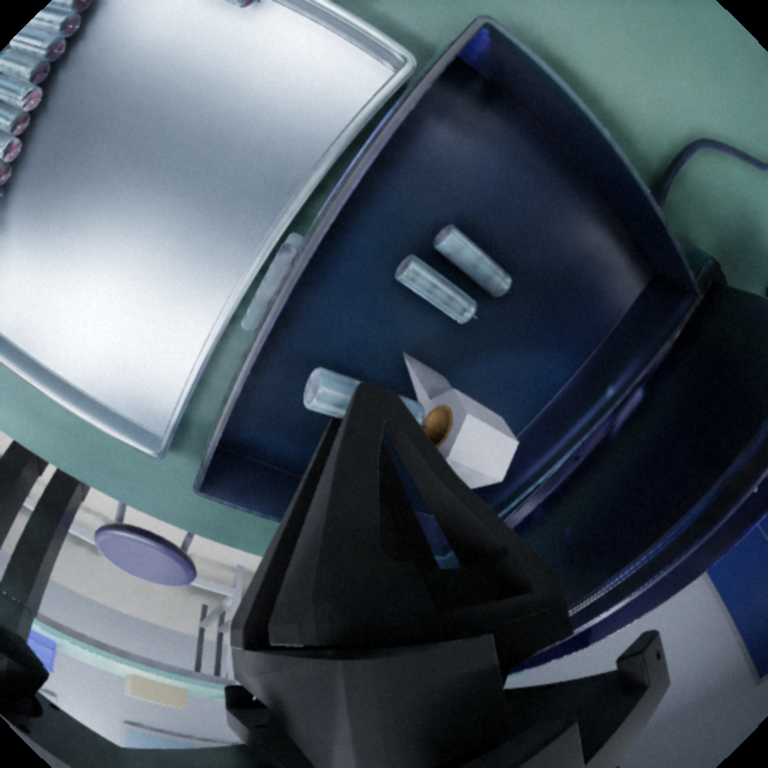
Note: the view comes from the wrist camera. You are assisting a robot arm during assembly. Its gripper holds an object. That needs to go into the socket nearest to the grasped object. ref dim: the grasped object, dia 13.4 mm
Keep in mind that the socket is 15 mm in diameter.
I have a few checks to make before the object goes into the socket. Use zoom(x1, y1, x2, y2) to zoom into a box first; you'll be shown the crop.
zoom(330, 320, 500, 490)
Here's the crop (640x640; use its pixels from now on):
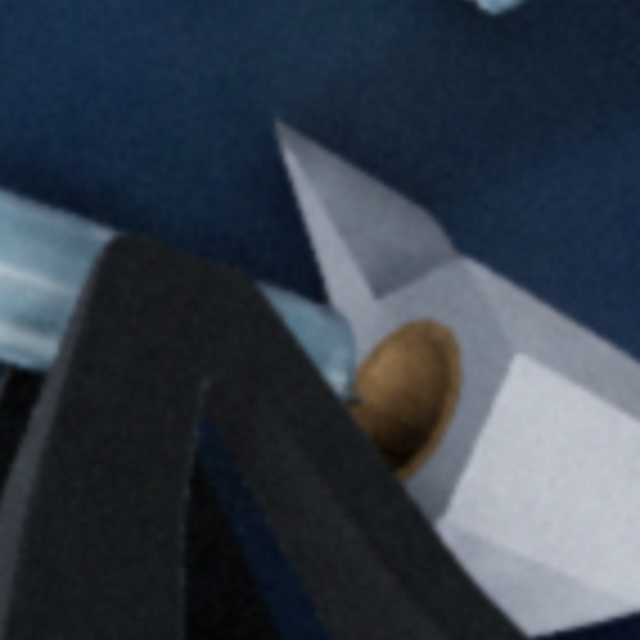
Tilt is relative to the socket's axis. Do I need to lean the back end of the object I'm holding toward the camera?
No.
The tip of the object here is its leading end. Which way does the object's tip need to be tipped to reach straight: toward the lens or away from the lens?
Toward the lens, by 4°.
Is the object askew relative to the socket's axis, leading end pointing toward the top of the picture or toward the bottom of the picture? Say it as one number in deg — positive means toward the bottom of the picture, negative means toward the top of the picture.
-7
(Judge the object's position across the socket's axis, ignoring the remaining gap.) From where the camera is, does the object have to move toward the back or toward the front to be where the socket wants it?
front
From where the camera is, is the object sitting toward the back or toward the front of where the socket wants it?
back
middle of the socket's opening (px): (395, 405)
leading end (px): (350, 387)
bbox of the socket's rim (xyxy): [345, 335, 450, 477]
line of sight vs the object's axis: 53°
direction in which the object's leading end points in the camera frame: [0.82, 0.30, 0.48]
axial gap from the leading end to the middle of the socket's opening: 4.5 mm
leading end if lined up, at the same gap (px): (362, 388)
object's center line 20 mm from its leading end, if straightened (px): (185, 304)
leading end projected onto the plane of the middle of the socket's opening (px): (383, 404)
